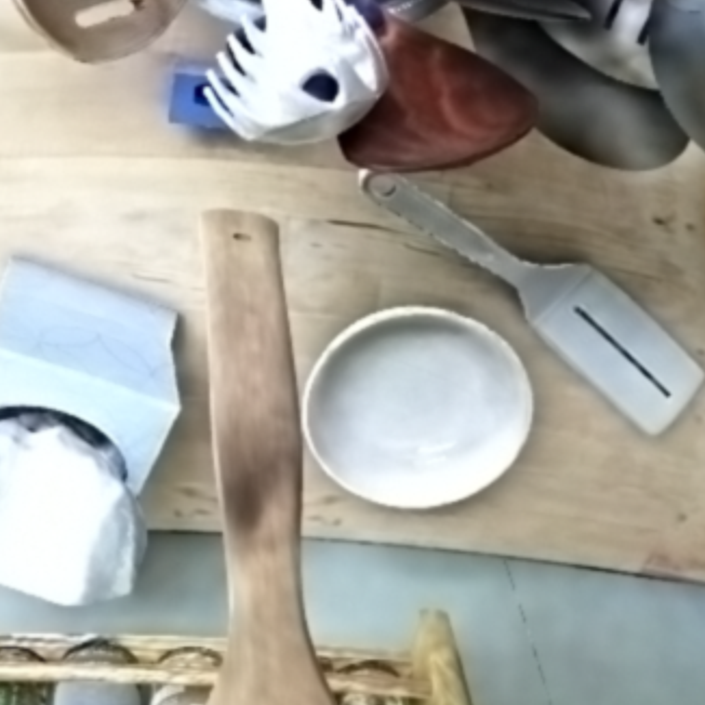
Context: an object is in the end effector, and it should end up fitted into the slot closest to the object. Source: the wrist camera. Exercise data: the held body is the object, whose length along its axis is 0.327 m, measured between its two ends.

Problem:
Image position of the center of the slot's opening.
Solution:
(224, 97)
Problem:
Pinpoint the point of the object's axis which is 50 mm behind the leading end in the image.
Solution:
(243, 285)
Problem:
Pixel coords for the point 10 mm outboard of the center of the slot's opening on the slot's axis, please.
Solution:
(225, 100)
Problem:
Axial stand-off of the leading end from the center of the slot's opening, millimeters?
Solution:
Can't tell exactly when looking along the axis: roughly 207 to 266 mm. A look from the side would settle it.
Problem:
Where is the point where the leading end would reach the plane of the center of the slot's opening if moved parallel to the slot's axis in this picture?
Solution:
(217, 101)
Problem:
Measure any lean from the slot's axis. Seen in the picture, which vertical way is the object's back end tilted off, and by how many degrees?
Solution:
Down, 7°
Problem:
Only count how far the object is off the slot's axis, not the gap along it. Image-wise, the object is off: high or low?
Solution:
Low
